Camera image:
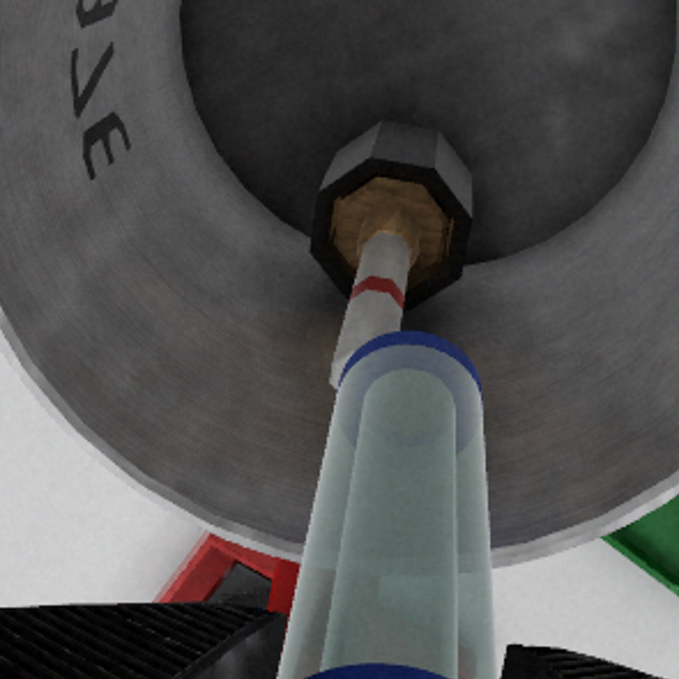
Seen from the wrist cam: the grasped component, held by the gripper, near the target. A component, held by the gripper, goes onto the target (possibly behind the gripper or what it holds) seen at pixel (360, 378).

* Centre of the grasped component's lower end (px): (409, 394)
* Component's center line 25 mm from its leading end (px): (404, 461)
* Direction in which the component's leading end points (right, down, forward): [0.04, -0.19, 0.98]
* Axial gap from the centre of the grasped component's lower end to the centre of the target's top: 1.2 mm
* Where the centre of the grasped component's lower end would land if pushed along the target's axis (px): (410, 391)
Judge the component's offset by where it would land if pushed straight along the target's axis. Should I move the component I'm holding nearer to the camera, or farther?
I should move it nearer.
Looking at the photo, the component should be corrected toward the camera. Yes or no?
Yes
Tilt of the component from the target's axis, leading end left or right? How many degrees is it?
1° left
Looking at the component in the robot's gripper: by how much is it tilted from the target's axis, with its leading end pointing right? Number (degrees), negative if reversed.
-1
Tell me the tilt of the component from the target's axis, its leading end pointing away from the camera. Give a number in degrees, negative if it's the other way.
1
